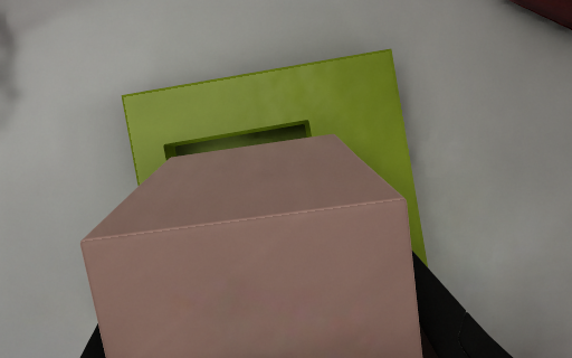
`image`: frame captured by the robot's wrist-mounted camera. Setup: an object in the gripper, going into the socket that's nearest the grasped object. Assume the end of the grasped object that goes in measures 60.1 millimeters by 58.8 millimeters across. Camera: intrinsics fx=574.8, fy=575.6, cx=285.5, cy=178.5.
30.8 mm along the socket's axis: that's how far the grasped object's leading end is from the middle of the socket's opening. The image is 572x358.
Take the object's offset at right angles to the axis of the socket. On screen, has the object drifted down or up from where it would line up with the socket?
Down
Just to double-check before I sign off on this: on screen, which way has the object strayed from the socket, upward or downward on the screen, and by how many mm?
Downward, 5.3 mm
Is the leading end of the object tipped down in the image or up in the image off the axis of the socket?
up
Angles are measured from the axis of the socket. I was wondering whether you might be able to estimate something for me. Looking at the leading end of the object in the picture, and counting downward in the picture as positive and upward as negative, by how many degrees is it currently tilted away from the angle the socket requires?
-9°
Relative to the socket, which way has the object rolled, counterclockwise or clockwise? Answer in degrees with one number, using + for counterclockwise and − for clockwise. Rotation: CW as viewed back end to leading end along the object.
-2
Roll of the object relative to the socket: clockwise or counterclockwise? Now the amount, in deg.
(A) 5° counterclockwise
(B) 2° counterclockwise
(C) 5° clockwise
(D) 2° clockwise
D
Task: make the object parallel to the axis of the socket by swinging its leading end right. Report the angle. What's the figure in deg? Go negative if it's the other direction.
1
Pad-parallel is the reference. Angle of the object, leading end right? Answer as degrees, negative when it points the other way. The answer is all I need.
1
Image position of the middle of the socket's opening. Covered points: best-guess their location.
(249, 203)
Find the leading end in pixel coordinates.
(264, 223)
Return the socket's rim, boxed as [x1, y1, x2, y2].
[163, 118, 333, 286]
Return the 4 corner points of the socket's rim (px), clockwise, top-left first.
(163, 144), (309, 118), (333, 260), (189, 286)
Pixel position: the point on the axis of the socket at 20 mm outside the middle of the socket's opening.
(247, 206)
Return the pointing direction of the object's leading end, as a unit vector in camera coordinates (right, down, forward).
[-0.04, -0.18, 0.98]
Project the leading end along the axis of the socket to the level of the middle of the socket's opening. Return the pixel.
(265, 215)
